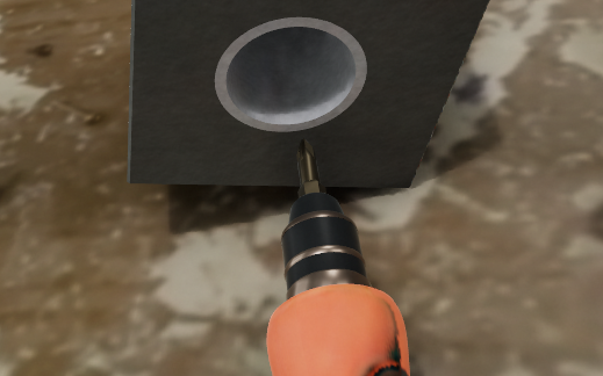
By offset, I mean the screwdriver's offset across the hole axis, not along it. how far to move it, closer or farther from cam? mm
closer, 11.5 mm

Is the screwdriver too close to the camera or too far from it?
Too far
